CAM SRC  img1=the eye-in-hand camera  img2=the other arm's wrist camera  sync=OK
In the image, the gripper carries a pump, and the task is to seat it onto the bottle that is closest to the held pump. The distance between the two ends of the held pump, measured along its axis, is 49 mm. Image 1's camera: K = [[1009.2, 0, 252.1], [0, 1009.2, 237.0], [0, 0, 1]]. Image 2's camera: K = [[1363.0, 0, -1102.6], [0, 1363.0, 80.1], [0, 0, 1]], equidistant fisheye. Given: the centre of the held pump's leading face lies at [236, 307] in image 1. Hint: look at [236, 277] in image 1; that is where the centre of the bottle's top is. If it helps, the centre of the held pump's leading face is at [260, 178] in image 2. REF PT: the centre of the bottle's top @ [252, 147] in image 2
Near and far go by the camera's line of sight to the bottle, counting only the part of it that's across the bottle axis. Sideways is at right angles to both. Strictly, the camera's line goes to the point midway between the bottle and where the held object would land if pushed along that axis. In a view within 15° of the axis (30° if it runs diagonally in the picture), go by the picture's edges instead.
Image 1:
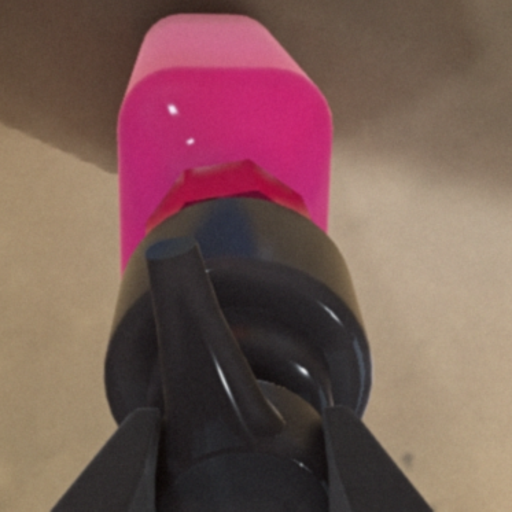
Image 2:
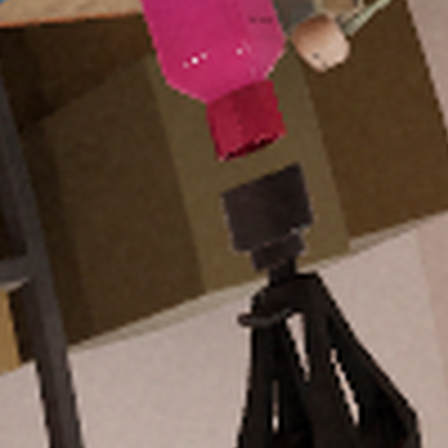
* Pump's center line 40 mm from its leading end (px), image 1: [242, 470]
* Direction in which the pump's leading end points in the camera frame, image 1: [-0.03, -0.40, 0.92]
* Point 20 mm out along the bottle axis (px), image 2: [267, 201]
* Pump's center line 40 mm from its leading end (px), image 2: [286, 289]
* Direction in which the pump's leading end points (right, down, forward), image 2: [-0.12, -0.94, 0.32]
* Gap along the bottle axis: 11.3 mm
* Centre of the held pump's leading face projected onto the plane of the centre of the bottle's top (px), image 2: [251, 147]
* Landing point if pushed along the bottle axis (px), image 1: [232, 279]
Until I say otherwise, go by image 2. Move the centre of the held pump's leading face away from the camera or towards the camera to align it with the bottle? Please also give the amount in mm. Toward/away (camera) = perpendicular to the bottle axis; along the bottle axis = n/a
Towards, 0.6 mm
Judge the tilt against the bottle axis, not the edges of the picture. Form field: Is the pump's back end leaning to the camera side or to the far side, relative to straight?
The back end leans 5° to the far side.
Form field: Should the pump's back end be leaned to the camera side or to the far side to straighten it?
The back end should be leaned 5° to the camera side.
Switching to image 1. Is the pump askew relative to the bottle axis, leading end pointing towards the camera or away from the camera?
Towards
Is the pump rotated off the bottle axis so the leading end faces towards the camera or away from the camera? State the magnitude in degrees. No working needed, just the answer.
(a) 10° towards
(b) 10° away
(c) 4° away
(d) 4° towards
d
